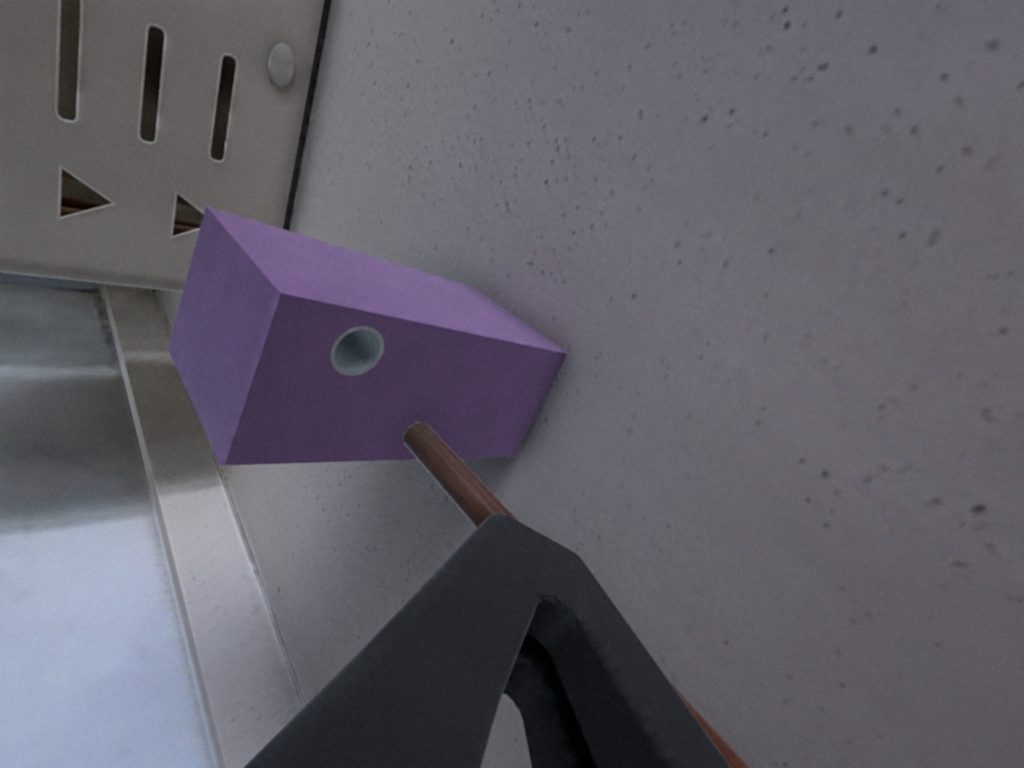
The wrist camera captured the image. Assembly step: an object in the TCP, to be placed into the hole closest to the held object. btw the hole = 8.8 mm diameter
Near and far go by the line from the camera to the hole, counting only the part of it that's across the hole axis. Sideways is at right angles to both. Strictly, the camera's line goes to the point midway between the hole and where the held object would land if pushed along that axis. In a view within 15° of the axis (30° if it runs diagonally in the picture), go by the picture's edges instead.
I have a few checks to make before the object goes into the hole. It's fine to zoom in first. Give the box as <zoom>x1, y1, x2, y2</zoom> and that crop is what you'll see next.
<zoom>300, 270, 510, 480</zoom>
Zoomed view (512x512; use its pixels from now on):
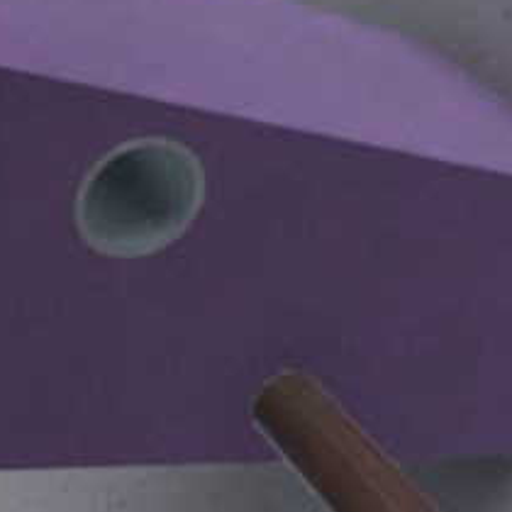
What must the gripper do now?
Tilt the object's tail end 14° towards the camera, pivoting on its leading end. Shift the object 2.1 mm right and 2.2 mm towards the camera. Then guide it straight in.
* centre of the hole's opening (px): (141, 198)
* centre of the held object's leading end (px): (275, 390)
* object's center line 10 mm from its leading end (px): (369, 496)
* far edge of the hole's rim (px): (171, 232)
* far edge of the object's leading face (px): (286, 403)
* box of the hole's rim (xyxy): [85, 145, 195, 249]
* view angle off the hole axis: 38°
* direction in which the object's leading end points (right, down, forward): [-0.67, -0.63, 0.40]
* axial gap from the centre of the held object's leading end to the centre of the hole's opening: 21.4 mm
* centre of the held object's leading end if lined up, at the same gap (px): (283, 352)
